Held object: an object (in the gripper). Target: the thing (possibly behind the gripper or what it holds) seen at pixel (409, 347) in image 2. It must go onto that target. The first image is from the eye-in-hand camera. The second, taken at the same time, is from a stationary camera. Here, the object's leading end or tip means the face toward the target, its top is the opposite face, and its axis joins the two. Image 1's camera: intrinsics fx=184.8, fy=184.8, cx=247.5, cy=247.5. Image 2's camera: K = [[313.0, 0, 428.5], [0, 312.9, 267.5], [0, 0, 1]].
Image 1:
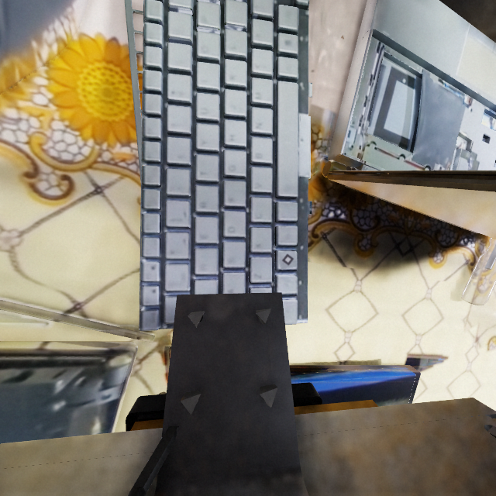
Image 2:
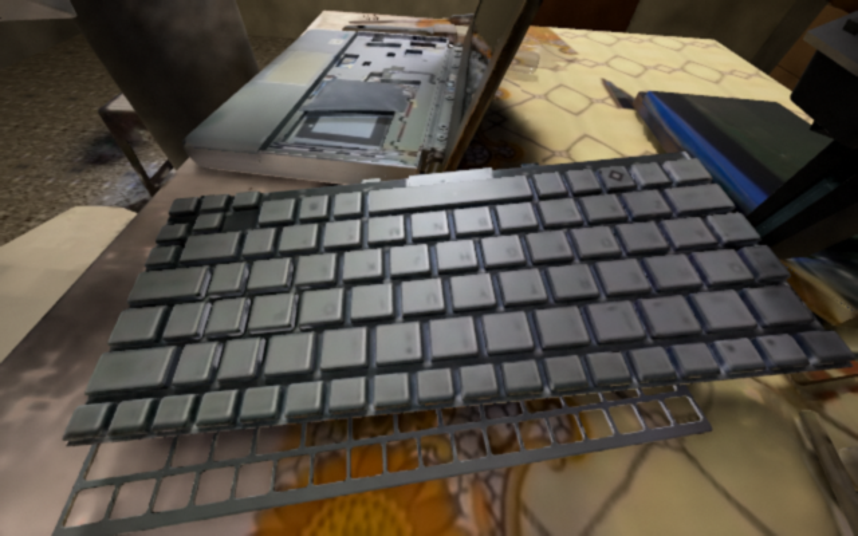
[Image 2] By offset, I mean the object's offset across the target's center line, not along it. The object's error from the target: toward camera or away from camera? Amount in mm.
Away from camera, 17.4 mm.
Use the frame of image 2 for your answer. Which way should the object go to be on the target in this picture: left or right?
left
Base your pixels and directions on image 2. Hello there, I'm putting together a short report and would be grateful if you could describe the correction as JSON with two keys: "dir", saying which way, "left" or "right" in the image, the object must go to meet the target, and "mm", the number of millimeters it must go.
{"dir": "left", "mm": 12.4}
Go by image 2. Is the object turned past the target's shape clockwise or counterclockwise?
clockwise
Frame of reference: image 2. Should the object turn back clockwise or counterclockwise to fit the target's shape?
counterclockwise
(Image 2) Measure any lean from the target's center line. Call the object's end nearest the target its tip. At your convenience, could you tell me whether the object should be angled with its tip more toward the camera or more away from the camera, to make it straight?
Toward
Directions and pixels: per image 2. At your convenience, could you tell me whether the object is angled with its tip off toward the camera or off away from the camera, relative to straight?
Away
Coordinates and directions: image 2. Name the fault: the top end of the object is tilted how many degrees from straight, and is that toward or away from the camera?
7 degrees toward the camera
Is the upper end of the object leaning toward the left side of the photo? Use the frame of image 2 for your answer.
Yes
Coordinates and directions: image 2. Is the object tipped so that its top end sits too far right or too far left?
left
